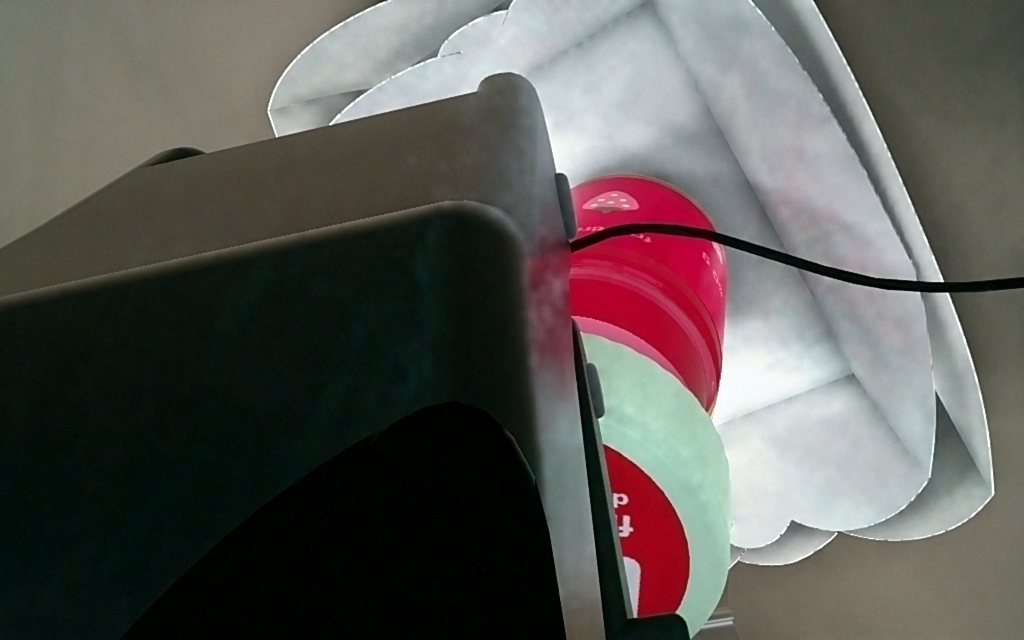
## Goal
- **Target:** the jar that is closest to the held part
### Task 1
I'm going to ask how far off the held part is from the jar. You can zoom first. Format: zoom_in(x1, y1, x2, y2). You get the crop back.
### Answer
zoom_in(370, 140, 870, 640)
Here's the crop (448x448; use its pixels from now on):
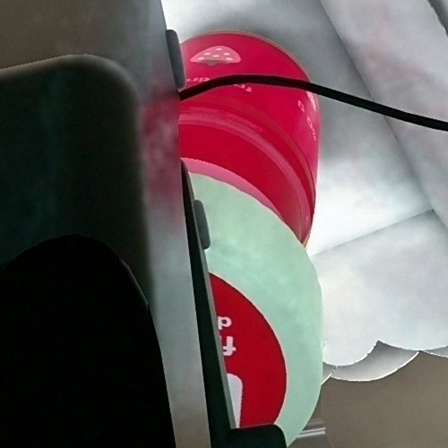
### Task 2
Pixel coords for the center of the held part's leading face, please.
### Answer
(167, 302)
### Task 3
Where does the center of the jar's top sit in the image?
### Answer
(179, 261)
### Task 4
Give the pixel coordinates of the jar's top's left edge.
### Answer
(70, 222)
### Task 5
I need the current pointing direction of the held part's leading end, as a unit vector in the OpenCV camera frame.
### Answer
[0.22, -0.43, 0.87]
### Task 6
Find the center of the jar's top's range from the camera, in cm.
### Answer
15.9 cm
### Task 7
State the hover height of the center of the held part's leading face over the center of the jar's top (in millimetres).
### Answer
17
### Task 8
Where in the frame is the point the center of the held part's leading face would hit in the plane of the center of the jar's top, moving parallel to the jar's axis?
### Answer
(184, 252)
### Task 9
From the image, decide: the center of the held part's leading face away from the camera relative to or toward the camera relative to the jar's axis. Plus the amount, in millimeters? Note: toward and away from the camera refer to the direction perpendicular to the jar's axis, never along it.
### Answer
3 mm toward
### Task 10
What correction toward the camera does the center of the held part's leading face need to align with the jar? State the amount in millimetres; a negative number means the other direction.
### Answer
-3
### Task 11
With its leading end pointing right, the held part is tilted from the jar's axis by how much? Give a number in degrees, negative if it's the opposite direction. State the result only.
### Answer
-2
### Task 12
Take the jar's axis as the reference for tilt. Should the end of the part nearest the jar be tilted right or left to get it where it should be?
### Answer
right
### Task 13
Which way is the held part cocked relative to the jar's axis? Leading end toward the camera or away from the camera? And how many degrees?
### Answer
0 deg
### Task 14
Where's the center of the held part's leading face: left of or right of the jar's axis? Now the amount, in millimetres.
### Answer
0 mm
